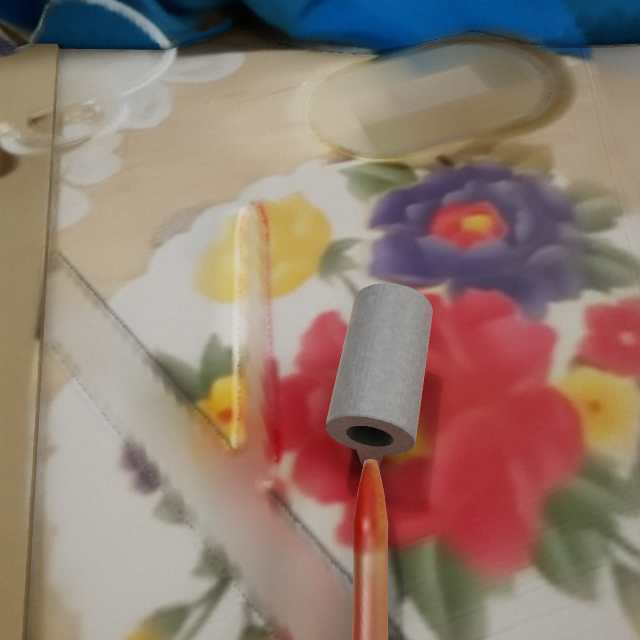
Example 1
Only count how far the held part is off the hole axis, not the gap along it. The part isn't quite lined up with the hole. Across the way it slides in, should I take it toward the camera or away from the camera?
toward
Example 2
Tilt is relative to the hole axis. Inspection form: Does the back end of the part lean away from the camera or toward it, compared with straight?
The back end leans 2° toward the camera.
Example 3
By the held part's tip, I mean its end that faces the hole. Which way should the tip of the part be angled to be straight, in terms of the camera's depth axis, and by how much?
Toward the camera, 2°
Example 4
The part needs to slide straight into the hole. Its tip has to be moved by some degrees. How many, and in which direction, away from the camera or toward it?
2 degrees, toward the camera.
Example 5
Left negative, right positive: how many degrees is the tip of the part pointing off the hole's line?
-9°
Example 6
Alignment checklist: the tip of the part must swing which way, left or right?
right
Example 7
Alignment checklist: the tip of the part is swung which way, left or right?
left
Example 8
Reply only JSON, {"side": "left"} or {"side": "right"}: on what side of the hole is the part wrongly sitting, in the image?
{"side": "right"}
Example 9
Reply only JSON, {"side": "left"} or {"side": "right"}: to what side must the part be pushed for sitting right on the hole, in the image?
{"side": "left"}
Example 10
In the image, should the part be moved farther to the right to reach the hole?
No
